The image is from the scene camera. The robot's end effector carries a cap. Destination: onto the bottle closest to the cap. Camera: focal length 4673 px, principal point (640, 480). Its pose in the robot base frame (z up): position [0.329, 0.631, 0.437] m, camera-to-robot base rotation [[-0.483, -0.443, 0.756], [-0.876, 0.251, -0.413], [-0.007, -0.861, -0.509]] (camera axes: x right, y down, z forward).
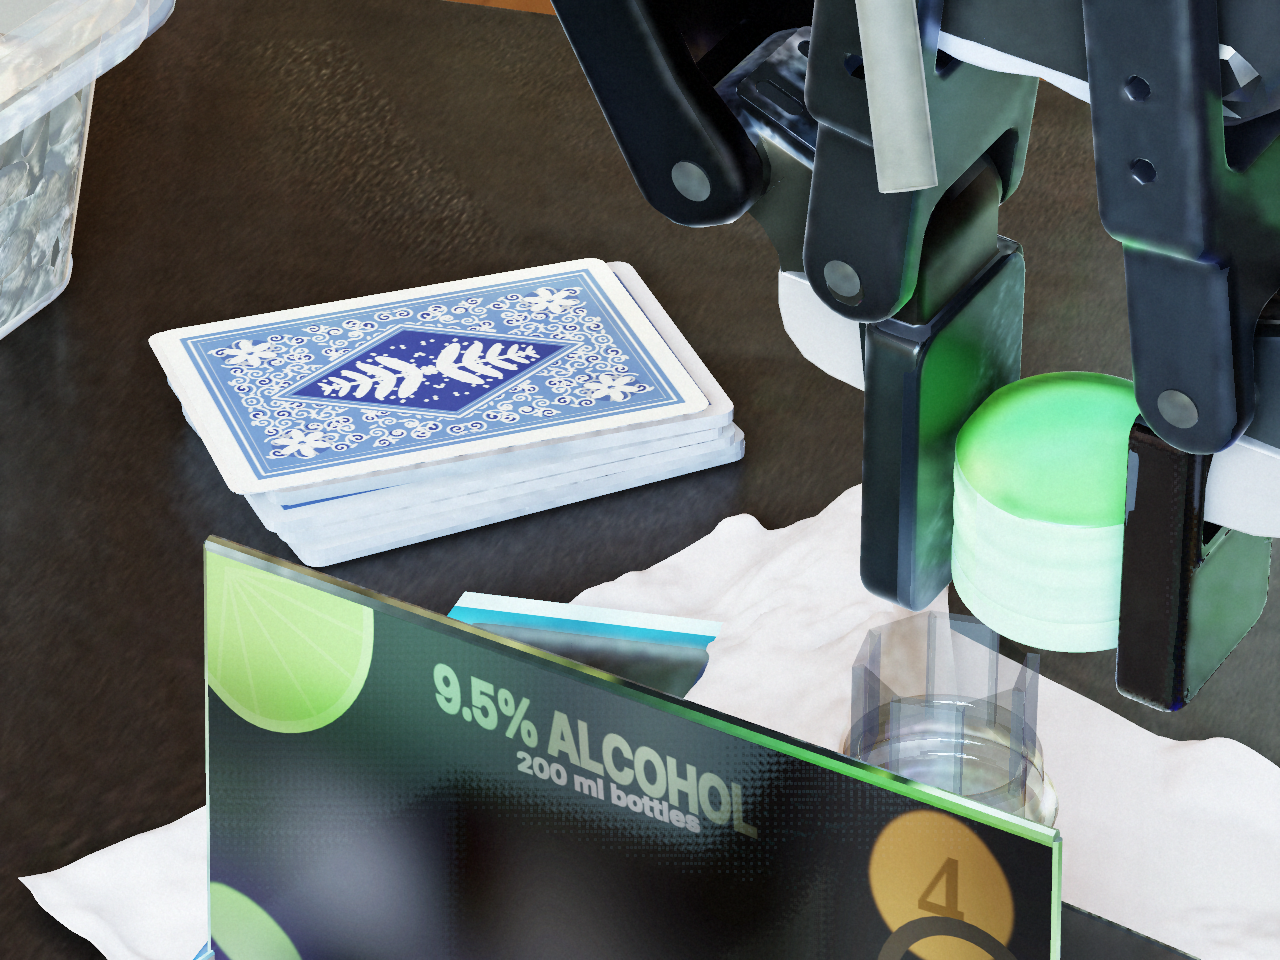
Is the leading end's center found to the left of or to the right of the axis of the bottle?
right
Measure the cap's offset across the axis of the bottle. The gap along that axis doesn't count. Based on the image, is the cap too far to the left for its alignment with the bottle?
No
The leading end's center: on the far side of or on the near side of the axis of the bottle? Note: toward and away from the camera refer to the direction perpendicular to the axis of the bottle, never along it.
near side
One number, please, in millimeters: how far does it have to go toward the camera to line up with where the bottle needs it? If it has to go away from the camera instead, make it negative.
-3 mm
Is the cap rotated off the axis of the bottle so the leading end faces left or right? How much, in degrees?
1 deg right
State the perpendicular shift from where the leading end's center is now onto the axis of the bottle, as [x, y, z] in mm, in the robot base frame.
[10.2, 9.0, 0.0]
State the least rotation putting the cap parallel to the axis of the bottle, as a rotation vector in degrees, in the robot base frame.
[6, 8, 0]
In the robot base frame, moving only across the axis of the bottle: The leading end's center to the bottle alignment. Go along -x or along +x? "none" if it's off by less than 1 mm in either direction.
+x
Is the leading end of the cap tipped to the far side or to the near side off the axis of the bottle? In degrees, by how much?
10 deg to the far side
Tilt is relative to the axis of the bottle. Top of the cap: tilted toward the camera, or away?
Toward
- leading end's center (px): (1072, 571)
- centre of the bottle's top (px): (946, 660)
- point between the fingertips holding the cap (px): (1064, 600)
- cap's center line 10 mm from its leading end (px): (1075, 501)
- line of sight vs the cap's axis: 48 deg
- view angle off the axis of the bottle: 57 deg
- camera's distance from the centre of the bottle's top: 51.0 cm
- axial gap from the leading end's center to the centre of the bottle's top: 14 mm
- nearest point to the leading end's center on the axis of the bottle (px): (949, 550)
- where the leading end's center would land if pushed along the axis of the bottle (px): (1067, 682)
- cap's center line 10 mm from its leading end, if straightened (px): (1076, 491)
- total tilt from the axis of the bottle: 10 deg
